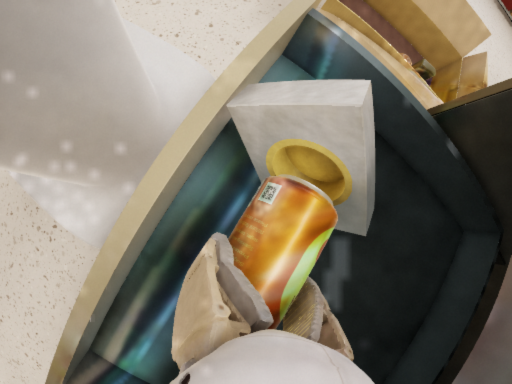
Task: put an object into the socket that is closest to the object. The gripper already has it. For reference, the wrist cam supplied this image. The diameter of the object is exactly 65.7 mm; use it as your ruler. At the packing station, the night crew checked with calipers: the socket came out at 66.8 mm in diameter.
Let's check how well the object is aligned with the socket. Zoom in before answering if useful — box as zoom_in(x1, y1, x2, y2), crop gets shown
zoom_in(200, 100, 470, 370)
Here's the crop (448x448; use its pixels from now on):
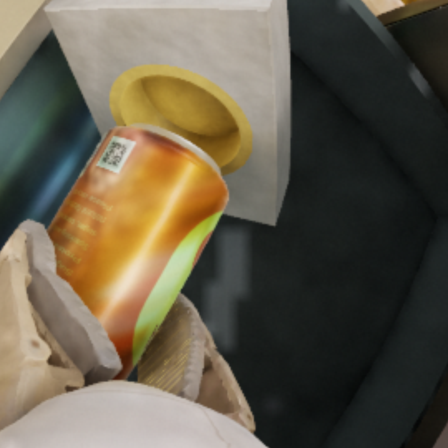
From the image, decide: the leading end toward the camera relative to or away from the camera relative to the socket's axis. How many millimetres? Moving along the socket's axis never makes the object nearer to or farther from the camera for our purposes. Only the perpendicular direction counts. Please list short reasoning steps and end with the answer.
Leading end at (175, 151), socket at (178, 126)
Gap along the axis ≈ 20.0 mm
Pushed straight in, it lands at (189, 122)
Its miss has a component of 9.0 px toward the camera
Scale that way ≈ 1.24 px/mm
Offset = 9.0 / 1.24 = 7.3 mm
=> Toward, 7.3 mm
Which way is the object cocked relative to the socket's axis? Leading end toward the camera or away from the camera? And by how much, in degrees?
Toward, 18 degrees
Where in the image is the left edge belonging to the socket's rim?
(120, 97)
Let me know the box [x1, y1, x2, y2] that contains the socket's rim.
[119, 75, 240, 169]
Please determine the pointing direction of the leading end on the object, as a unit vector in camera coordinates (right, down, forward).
[0.51, -0.84, 0.19]
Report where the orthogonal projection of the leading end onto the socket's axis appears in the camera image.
(163, 155)
